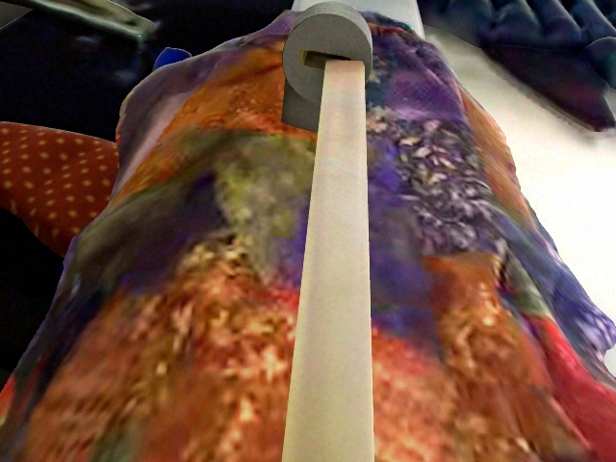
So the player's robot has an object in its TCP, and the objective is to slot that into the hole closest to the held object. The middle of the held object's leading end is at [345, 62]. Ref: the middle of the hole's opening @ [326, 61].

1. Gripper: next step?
Tilt the object's tail end 6° towards the camera, pivoting on its leading end. Roll it 7° clockwise, as seen from its tail end. Move the object 0.0100 m left. Then push it straight in.
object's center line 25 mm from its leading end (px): [344, 81]
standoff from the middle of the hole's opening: 0.0011 m
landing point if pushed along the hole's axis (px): [345, 61]
